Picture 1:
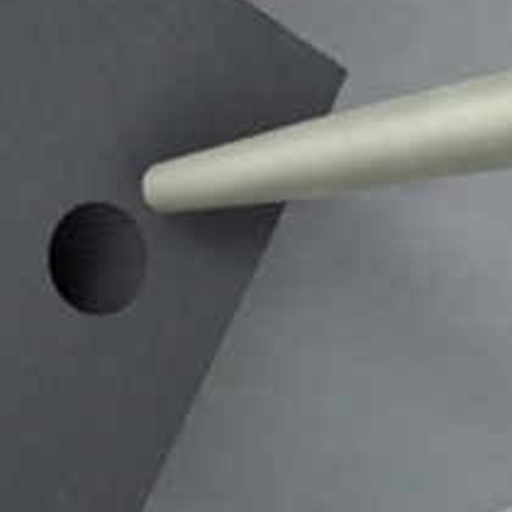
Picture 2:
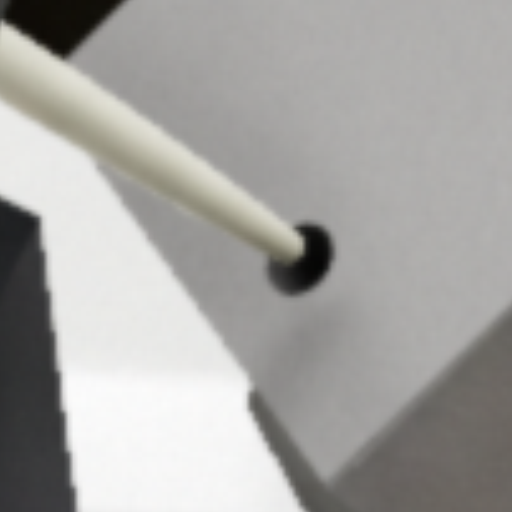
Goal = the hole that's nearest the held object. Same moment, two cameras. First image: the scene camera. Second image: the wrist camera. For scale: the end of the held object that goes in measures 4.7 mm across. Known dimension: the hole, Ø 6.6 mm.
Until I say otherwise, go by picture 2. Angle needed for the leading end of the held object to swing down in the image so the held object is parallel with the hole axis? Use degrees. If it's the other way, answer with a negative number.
3
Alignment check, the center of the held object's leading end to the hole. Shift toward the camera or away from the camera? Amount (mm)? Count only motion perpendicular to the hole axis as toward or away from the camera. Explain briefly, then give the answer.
Picture 2: leading end at (292, 250), hole at (299, 259)
Picture 1: leading end at (158, 189), hole at (98, 258)
Let g be the gap along the axis, d the offset away from picture 2's camera, and s the offset downward in picture 2
s ≈ -0.2 mm
In picture 2 it looks 0.8 mm out along the axis: 0.71 g + 0.71 d = 0.8
In picture 1 it looks -3.6 mm across the axis (down is positive): 0.91 d + 0.4 s = -3.6
Solving: g = 5.0 mm, d = -3.9 mm
Final answer: Away, 3.9 mm
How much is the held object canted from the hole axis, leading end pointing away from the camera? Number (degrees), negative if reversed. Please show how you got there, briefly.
If it were straight, the held object would be seen about 45° from end-on
It's seen about 39° from end-on
Its rear end leans 45 - 39 = 6° toward the camera, so its leading end points away from the camera
Final answer: 6
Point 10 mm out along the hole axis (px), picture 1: (186, 251)
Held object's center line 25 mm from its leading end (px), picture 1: (428, 131)
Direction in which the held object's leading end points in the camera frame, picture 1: [-0.59, 0.13, 0.80]
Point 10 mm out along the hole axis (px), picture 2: (227, 201)
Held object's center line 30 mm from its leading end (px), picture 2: (69, 102)
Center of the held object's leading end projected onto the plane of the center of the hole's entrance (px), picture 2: (329, 279)
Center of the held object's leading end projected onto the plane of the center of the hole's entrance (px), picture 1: (113, 194)
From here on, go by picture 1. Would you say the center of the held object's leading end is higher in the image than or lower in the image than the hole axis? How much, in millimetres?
Higher, 3.6 mm
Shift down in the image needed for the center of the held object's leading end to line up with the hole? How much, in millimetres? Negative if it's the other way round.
3.6
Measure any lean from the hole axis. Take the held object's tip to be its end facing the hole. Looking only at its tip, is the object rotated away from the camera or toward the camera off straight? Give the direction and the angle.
Toward the camera, 6°
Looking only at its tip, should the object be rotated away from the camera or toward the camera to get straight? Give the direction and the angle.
Away from the camera, 6°
